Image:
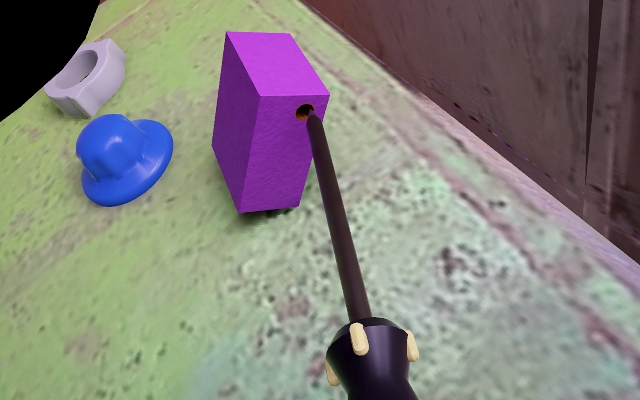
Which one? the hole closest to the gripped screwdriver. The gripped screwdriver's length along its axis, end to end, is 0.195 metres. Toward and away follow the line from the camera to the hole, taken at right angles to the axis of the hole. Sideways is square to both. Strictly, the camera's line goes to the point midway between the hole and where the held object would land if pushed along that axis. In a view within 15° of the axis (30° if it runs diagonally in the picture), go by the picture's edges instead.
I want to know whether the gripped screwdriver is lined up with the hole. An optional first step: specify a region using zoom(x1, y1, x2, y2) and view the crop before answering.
zoom(270, 80, 370, 180)
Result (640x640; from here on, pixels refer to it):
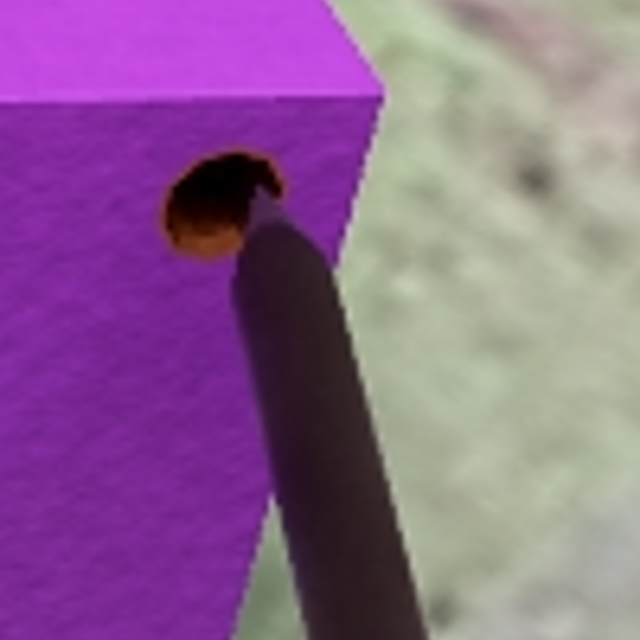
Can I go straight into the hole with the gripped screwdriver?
Not yet. Swing the gripped screwdriver's rear end 10.6° right and 8.0° to the far side, pivoting on its leading end. Shift the gripped screwdriver 0.0024 m left and 0.0036 m to the far side. Then slide it straight in.
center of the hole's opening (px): (222, 204)
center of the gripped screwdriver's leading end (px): (257, 180)
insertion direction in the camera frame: [-0.37, -0.68, 0.63]
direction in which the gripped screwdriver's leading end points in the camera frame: [-0.15, -0.69, 0.71]
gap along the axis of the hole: 0.0037 m
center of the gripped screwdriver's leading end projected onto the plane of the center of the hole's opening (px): (234, 143)
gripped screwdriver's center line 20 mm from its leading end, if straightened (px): (389, 395)
